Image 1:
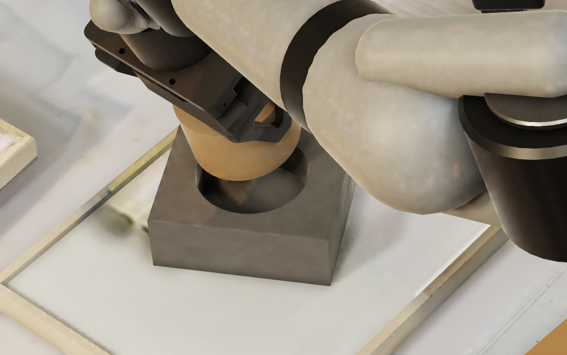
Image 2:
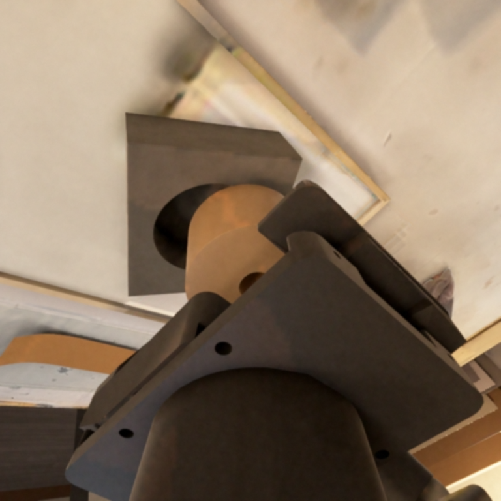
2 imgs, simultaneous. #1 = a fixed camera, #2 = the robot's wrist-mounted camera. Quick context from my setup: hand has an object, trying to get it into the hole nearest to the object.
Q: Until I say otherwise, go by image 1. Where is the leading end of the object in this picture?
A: [246, 134]
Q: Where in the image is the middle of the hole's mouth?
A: [251, 172]
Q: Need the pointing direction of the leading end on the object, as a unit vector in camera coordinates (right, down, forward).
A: [0.22, 0.55, 0.81]
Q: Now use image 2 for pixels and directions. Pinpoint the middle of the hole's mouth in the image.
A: [210, 231]
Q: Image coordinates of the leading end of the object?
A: [245, 236]
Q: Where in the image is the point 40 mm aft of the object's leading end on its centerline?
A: [254, 276]
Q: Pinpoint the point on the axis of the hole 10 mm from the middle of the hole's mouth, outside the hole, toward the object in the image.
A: [213, 242]
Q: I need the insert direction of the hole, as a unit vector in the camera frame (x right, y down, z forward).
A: [-0.29, -0.66, 0.70]
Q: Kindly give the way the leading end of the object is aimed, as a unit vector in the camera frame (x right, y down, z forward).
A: [-0.13, -0.54, 0.83]
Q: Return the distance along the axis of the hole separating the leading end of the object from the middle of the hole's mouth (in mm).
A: 13.2 mm
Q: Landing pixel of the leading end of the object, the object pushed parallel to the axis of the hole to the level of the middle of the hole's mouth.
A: [239, 223]
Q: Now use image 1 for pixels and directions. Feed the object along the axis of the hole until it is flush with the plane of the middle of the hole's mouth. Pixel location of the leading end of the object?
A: [247, 150]
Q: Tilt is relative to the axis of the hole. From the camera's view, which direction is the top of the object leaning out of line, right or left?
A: Left
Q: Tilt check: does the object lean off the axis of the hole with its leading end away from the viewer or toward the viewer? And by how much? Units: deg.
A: away, 9°
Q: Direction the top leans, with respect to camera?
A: Toward the camera.
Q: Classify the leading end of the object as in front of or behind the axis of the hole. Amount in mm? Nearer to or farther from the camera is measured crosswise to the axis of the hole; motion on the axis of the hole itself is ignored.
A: behind, 19.3 mm
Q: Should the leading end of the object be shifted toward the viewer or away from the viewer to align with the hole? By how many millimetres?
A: toward, 19.3 mm
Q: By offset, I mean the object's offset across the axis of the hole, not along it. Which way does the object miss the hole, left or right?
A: left
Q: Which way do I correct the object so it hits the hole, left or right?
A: right
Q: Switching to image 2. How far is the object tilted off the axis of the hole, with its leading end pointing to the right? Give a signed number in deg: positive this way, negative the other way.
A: 7
